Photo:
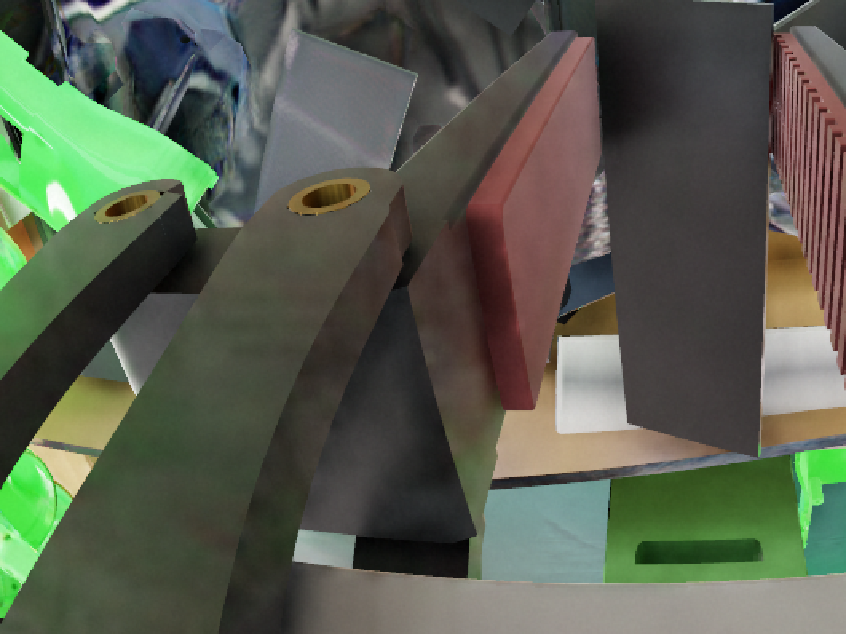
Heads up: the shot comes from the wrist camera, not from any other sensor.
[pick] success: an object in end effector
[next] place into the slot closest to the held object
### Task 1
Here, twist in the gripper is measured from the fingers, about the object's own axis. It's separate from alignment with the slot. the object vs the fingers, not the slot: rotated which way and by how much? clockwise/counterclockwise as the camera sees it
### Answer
clockwise, 24°
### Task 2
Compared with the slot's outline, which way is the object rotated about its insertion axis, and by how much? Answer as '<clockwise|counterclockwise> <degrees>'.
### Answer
clockwise 23
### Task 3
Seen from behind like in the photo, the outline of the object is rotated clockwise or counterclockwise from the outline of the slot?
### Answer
clockwise
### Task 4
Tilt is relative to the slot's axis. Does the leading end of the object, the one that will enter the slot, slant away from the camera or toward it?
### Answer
toward
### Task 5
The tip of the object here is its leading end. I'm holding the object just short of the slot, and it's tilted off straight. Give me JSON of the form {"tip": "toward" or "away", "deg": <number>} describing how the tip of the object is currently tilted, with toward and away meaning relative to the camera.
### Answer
{"tip": "toward", "deg": 5}
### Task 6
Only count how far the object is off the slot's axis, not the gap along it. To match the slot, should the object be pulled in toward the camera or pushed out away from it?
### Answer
Pushed out
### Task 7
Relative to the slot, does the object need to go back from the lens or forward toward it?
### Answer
Back from the lens, 8.0 mm.
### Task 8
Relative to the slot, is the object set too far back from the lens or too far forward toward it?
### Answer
Too far forward toward the lens, 8.0 mm.
